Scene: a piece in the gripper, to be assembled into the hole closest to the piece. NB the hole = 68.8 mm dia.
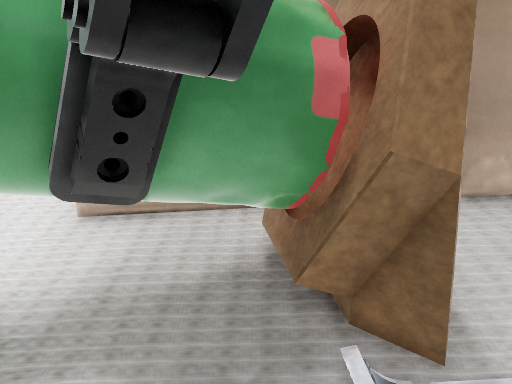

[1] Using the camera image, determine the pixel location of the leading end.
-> (293, 106)

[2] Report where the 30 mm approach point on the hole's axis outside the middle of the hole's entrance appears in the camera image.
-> (237, 89)

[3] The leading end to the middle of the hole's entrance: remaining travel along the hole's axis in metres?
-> 0.011 m

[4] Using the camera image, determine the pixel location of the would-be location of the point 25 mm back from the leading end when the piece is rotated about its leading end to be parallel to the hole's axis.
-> (219, 80)

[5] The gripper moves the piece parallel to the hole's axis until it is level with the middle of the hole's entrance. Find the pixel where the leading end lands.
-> (324, 116)

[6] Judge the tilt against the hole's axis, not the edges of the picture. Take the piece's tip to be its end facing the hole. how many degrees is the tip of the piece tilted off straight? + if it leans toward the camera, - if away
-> -14°

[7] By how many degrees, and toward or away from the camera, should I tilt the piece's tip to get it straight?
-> 14 degrees, toward the camera.

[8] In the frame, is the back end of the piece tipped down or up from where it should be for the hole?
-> down

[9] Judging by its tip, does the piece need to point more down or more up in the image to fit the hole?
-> down
